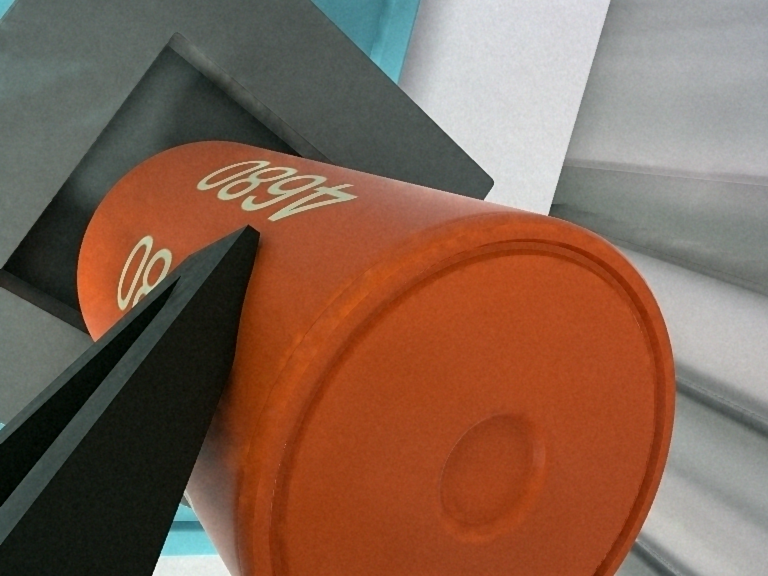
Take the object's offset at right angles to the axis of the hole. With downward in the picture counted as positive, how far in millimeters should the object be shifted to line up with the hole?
-6 mm
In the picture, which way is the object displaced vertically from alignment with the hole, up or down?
Down
